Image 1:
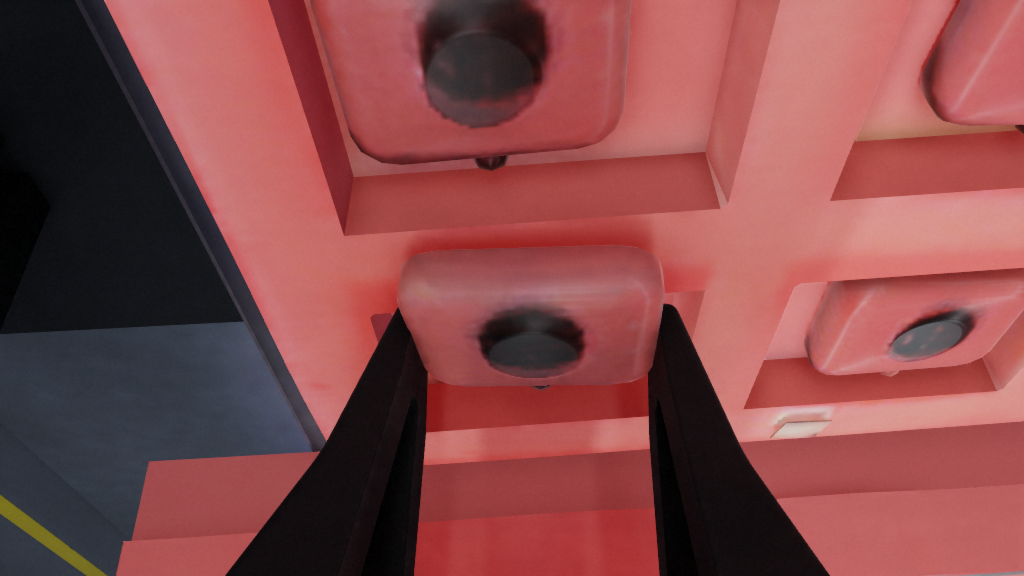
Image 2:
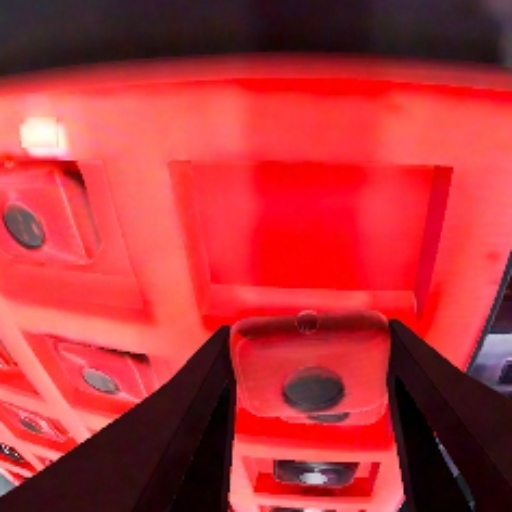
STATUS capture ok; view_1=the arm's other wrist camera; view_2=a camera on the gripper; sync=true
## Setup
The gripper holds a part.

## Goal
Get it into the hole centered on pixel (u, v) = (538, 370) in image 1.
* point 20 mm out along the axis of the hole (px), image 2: (302, 313)
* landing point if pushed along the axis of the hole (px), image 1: (531, 273)
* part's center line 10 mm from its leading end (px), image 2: (312, 385)
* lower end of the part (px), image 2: (311, 357)
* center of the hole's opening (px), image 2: (308, 252)
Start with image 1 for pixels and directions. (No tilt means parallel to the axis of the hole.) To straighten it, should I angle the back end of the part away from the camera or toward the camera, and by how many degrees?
Toward the camera, 5 degrees
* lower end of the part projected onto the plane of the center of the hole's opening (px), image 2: (312, 341)
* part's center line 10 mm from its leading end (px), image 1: (533, 354)
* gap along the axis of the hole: 0.6 cm
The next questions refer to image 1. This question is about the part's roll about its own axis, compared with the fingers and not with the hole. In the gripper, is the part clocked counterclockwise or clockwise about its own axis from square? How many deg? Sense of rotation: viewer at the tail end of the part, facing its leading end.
3 deg counterclockwise
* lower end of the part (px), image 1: (534, 301)
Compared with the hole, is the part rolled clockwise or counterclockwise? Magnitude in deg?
4 deg counterclockwise
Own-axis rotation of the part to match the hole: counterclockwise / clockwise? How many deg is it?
4 deg clockwise
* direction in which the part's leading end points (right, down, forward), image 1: [0.03, -0.85, 0.53]
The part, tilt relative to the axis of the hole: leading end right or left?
right
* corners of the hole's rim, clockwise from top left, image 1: (368, 313), (706, 289), (672, 414), (405, 433)
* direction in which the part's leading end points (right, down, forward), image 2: [-0.02, -0.45, 0.89]
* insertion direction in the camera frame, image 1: [-0.06, -0.79, 0.61]
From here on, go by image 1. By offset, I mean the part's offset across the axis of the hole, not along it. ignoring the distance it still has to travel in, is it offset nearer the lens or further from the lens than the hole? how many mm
nearer the lens, 32 mm
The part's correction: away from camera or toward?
Away from the camera.
